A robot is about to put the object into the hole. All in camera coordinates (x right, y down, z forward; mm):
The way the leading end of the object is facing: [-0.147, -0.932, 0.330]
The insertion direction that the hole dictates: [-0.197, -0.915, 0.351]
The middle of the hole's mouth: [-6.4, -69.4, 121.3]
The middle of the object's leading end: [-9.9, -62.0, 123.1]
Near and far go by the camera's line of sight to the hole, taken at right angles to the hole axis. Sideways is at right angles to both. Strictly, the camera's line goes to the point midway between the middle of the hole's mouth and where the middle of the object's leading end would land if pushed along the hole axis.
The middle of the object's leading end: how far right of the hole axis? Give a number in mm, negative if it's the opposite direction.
-5.3
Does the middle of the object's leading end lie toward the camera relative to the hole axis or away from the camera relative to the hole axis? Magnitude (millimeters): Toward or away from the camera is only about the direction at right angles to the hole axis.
3.7 mm away
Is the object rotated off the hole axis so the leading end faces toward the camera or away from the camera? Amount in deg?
1 deg toward
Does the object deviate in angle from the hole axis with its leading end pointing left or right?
Right
